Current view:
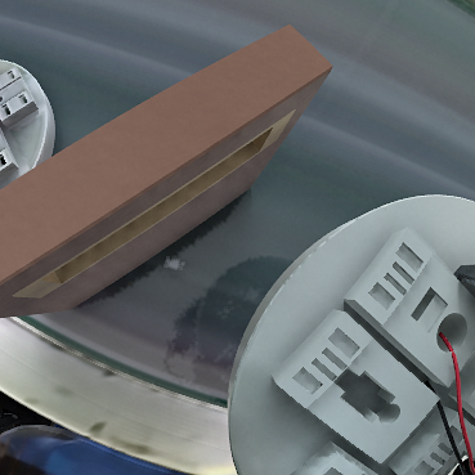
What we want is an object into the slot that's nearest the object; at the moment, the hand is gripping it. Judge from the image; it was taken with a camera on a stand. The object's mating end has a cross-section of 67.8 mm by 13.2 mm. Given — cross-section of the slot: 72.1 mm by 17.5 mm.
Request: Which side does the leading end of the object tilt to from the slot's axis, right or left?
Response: Left
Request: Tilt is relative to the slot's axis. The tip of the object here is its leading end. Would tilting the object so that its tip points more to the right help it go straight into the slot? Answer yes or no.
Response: yes
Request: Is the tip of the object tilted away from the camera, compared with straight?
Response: Yes
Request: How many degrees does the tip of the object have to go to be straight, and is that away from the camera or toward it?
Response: 3°, toward the camera
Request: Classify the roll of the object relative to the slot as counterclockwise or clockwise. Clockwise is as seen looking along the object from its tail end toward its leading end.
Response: Counterclockwise
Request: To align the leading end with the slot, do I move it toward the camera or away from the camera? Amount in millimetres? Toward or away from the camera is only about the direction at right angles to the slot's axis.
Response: Away, 1 mm
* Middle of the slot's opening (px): [164, 209]
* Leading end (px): [291, 267]
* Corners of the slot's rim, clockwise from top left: [39, 281], [275, 125], [259, 150], [61, 283]
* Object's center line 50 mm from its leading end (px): [415, 379]
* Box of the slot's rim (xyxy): [39, 125, 275, 283]
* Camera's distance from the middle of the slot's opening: 9.0 cm
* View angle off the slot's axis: 78°
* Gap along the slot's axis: 32 mm
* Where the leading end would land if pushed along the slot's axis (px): [215, 170]
